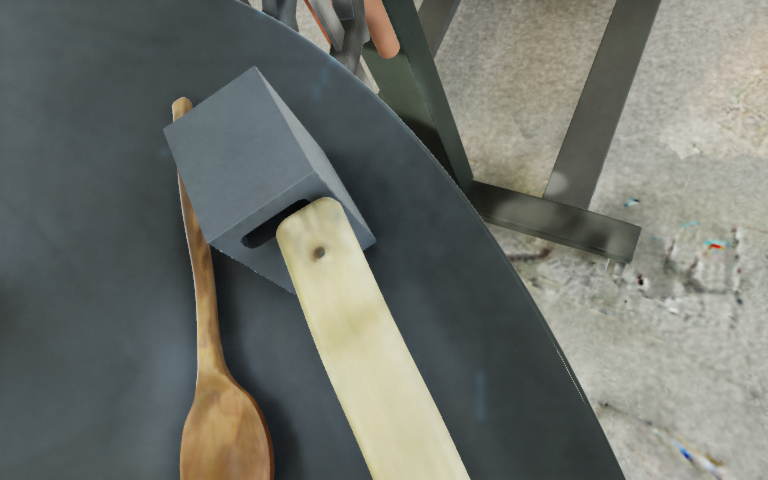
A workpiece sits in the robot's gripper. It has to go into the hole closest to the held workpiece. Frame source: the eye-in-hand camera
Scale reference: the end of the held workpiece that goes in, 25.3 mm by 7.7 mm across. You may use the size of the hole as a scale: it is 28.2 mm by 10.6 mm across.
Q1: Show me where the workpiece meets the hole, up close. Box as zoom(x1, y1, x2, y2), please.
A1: zoom(170, 50, 560, 440)
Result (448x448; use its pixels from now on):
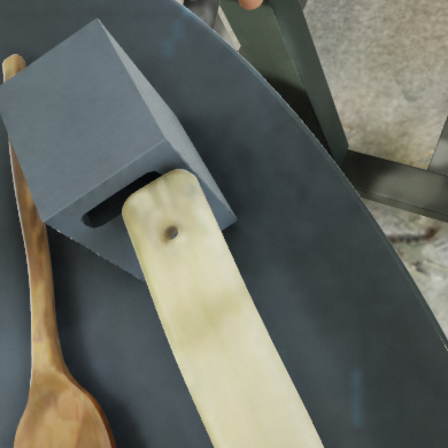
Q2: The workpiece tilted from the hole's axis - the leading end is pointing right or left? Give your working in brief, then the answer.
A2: Leading end at (154,184)
50 mm back along its center line: (218,330)
If it were straight, that would be at (228,324)
The difference has a component of 11.1 px left
At about 3.89 px/mm, that's 11.1 / 3.89 = 2.9 mm
Its rear end leans asin(2.9 / 50) = 3° that way, so its leading end points right
Answer: right
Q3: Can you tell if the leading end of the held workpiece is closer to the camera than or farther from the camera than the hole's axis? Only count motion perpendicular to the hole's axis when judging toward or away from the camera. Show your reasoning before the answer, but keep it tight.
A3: Leading end at (154,184), hole at (123,200)
Gap along the axis ≈ 2.5 mm
Pushed straight in, it lands at (151,178)
Its miss has a component of 7.4 px closer to the camera
Scale that way ≈ 1.95 px/mm
Offset = 7.4 / 1.95 = 3.8 mm
Answer: closer
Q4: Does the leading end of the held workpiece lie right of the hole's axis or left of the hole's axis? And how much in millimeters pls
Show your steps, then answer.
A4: Leading end at (154,184), hole at (123,200)
Gap along the axis ≈ 2.5 mm
Pushed straight in, it lands at (151,178)
Its miss has a component of 34.6 px right
Scale that way ≈ 3.34 px/mm
Offset = 34.6 / 3.34 = 10.4 mm
Answer: 10.4 mm right
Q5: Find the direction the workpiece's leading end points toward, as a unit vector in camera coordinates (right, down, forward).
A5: [-0.40, -0.78, 0.47]
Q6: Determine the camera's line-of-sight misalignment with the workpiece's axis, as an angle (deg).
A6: 55
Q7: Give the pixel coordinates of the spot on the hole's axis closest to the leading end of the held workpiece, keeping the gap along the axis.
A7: (126,206)
